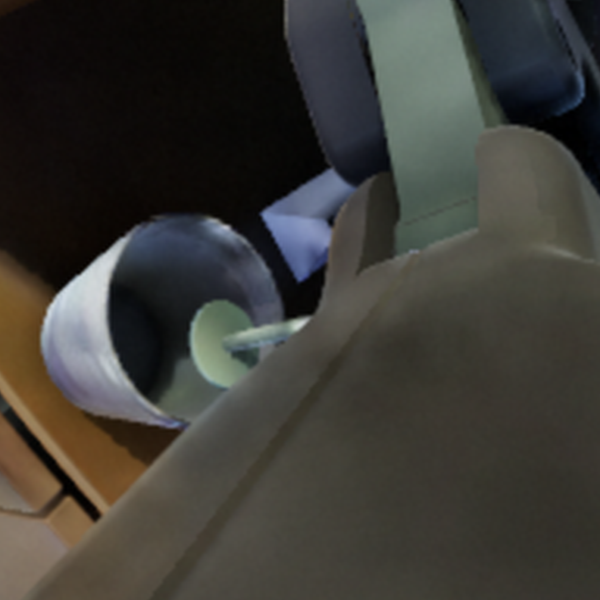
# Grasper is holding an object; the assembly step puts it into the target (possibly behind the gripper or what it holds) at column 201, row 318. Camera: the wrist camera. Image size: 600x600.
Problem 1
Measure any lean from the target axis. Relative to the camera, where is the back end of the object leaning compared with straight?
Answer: Away from the camera
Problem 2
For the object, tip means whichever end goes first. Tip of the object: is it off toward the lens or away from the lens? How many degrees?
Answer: Toward the lens, 6°
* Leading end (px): (223,344)
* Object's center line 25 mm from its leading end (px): (283,331)
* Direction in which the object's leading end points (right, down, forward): [-0.82, 0.27, 0.50]
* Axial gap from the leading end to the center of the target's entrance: 9.8 mm
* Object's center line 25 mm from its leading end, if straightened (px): (275,332)
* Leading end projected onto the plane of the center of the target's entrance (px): (204,349)
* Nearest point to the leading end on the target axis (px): (219,313)
